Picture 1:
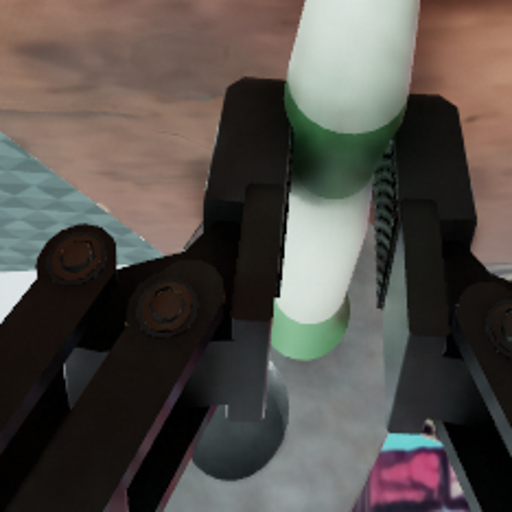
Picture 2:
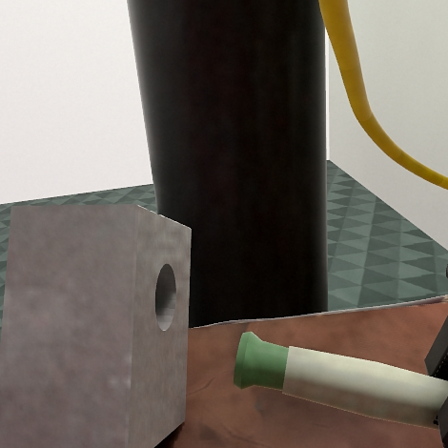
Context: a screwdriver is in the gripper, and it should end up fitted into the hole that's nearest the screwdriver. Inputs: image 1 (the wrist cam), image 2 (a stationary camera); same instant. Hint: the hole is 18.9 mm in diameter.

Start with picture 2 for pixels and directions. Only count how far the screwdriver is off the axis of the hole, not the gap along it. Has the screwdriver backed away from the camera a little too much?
No
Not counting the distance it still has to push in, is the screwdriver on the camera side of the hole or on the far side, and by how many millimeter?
On the camera side, 2.1 mm.
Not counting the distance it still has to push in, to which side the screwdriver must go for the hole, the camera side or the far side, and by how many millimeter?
To the far side, 2.1 mm.
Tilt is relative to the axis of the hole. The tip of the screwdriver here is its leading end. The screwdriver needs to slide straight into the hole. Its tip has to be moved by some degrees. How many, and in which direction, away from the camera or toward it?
4 degrees, away from the camera.
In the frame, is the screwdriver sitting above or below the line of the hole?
Below
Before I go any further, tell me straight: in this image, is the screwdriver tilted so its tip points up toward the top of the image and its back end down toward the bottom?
Yes
